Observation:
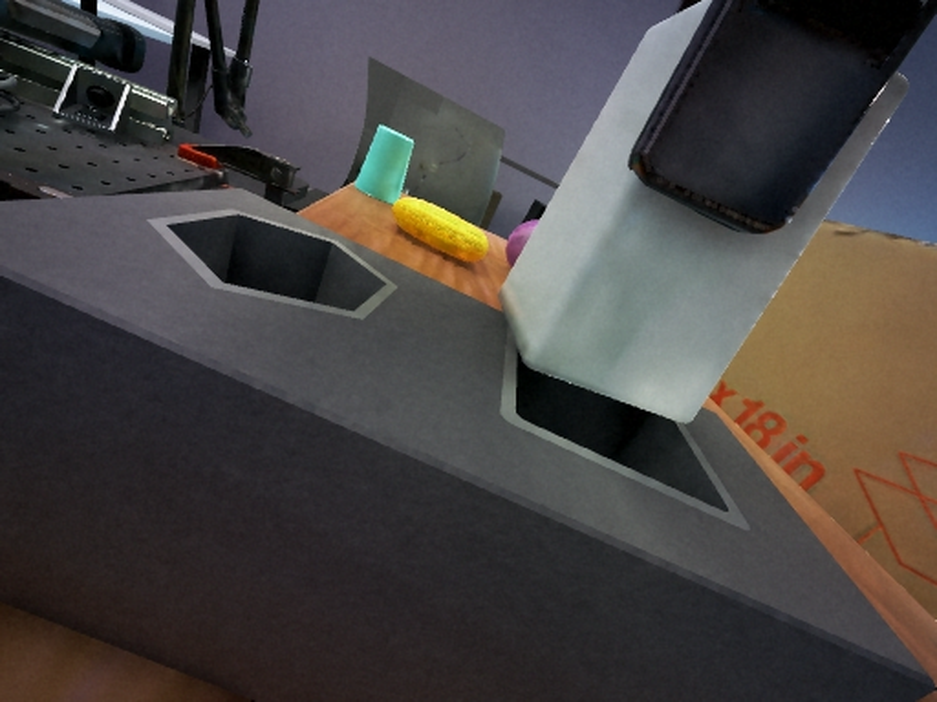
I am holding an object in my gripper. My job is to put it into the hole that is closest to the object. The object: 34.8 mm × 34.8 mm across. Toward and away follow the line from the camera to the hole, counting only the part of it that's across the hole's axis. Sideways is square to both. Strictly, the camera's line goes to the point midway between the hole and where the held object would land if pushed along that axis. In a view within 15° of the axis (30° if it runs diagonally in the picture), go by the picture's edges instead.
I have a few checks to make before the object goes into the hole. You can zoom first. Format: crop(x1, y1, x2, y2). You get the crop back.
crop(340, 130, 880, 670)
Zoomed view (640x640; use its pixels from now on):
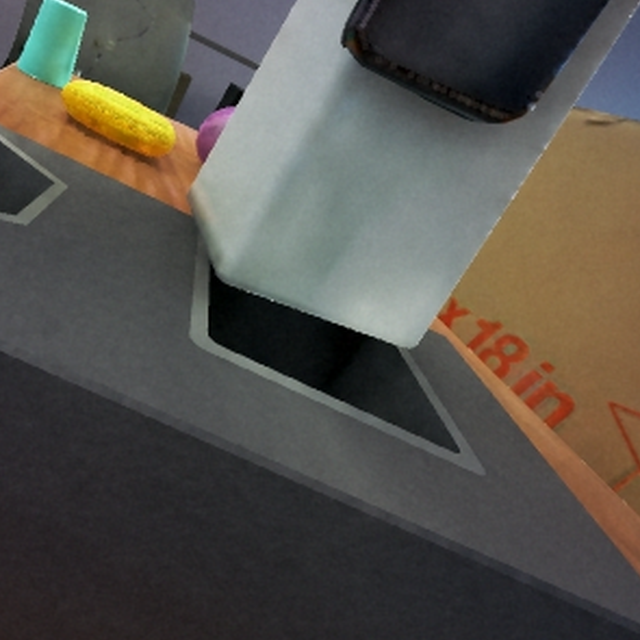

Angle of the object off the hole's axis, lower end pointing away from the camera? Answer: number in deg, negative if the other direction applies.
-0.6

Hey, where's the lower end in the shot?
[284, 266]

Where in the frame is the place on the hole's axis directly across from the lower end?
[320, 313]

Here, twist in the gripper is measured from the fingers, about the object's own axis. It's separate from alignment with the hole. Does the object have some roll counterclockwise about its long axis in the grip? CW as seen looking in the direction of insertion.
yes

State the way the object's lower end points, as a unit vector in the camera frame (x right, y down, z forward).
[-0.40, 0.83, 0.39]

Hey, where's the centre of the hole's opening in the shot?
[312, 325]

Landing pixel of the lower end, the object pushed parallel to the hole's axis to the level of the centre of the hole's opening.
[277, 277]

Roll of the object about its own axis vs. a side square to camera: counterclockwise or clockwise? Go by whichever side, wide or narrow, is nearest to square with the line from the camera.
counterclockwise

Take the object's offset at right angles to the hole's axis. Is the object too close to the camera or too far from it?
Too far

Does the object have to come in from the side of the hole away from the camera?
Yes

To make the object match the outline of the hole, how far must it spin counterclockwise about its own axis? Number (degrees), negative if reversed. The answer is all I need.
-11.4

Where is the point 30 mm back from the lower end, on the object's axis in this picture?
[382, 103]

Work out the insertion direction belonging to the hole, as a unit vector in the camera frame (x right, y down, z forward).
[-0.41, 0.82, 0.40]
